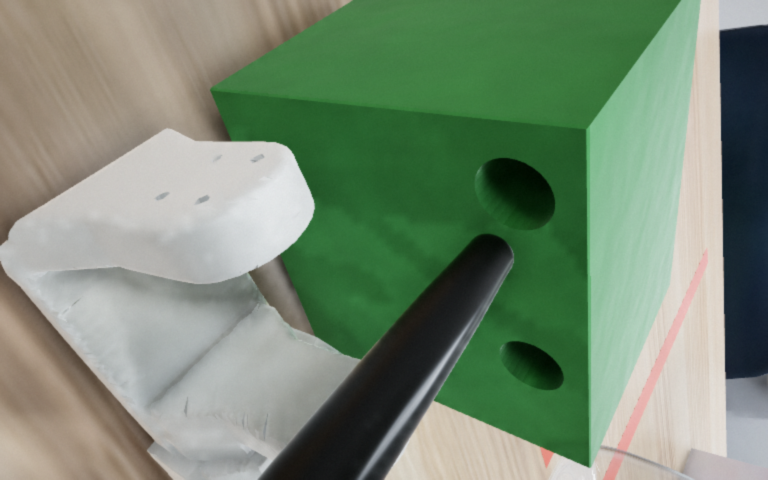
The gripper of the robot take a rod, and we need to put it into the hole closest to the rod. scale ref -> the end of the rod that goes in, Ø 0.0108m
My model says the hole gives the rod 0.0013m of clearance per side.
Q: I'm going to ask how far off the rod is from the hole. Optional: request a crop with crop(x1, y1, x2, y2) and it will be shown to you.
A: crop(360, 140, 680, 460)
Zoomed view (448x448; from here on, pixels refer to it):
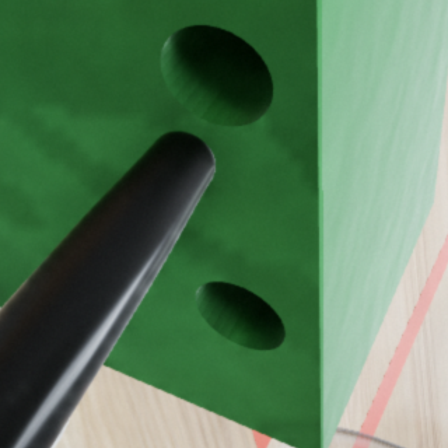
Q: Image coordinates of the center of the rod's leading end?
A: (192, 148)
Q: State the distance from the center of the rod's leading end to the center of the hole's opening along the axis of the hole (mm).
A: 6.8
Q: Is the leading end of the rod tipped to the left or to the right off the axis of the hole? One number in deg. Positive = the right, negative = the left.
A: 0.2
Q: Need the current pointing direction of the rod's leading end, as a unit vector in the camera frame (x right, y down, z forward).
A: [0.56, -0.60, 0.56]
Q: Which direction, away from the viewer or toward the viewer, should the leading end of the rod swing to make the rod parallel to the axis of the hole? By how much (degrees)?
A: 0.6° away
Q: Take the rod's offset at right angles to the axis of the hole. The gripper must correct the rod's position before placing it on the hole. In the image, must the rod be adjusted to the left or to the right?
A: To the left
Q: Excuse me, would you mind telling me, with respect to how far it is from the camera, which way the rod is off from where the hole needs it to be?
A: Too far from the camera
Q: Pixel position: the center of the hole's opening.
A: (214, 77)
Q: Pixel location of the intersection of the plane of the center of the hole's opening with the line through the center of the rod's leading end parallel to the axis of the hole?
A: (219, 111)
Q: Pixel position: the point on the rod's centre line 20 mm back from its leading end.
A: (96, 276)
